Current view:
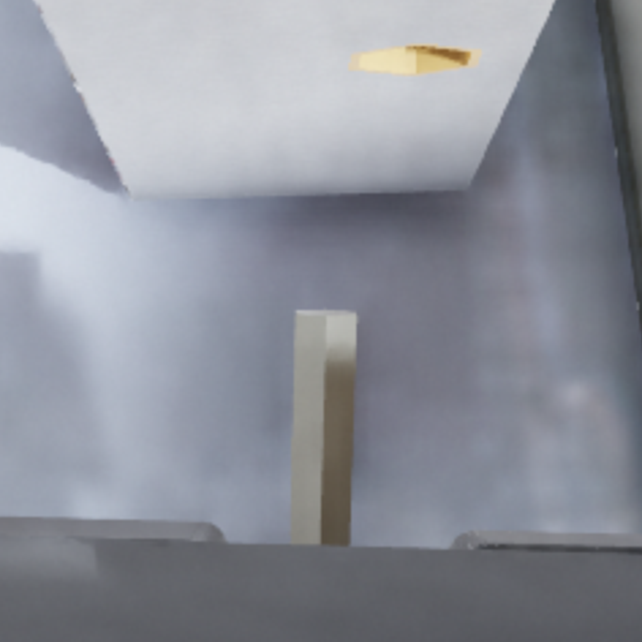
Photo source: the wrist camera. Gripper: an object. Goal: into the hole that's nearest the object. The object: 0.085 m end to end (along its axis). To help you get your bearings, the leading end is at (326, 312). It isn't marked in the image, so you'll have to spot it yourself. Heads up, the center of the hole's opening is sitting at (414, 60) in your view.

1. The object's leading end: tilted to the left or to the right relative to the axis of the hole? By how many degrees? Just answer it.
Right, 5°
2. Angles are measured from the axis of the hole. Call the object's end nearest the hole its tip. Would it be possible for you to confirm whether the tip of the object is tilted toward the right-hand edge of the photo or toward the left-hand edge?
It is tilted toward the right-hand edge.
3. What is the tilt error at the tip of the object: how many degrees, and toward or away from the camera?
12° toward the camera
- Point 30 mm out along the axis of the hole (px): (427, 454)
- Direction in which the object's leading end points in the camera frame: [0.04, -0.98, -0.19]
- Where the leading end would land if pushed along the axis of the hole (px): (318, 68)
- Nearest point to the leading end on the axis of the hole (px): (422, 306)
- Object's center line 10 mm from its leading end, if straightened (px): (330, 442)
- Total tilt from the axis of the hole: 13°
